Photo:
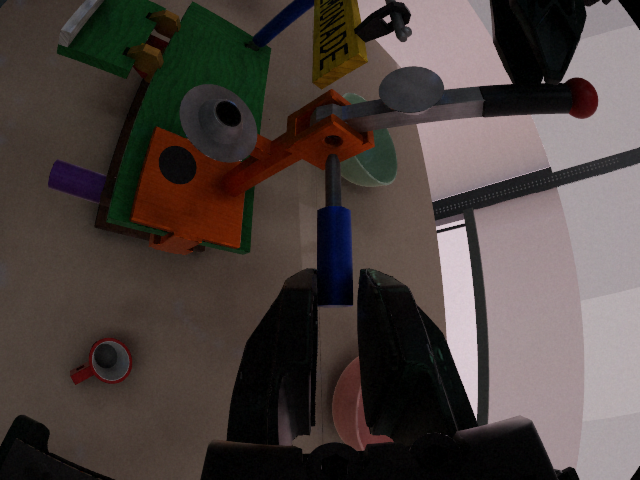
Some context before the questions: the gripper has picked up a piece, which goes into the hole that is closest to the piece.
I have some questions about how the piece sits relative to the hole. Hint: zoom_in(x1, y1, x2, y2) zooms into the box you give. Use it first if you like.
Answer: zoom_in(270, 90, 400, 220)
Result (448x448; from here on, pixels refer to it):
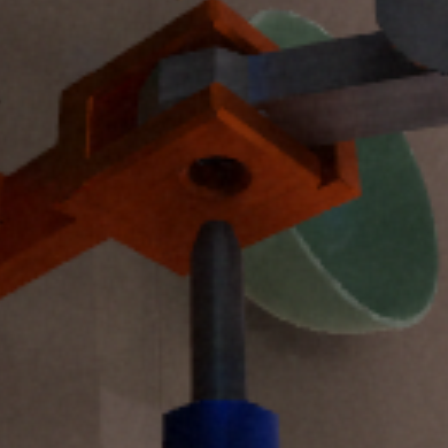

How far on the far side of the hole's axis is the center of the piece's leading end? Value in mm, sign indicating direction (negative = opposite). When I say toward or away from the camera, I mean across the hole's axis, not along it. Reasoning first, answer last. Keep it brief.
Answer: Leading end at x=216, y=226, hole at x=216, y=176
Gap along the axis ≈ 3.7 mm
Pushed straight in, it lands at x=215, y=199
Its miss has a component of 22.9 px farther from the camera
Scale that way ≈ 4.9 px/mm
Offset = 22.9 / 4.9 = 4.7 mm
Answer: 4.7

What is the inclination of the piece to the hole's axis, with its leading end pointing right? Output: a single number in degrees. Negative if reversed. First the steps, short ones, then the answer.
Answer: Leading end at x=216, y=226
20 mm back along its center line: x=218, y=383
If it were straight, that would be at x=218, y=383
The difference has a component of 0.2 px right
At about 9.32 px/mm, that's 0.2 / 9.32 = 0.0 mm
Its back end leans asin(0.0 / 20) = 0° that way
Answer: 0
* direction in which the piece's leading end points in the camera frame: [0.00, -0.96, 0.29]
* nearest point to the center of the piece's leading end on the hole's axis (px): x=217, y=203
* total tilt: 0 deg
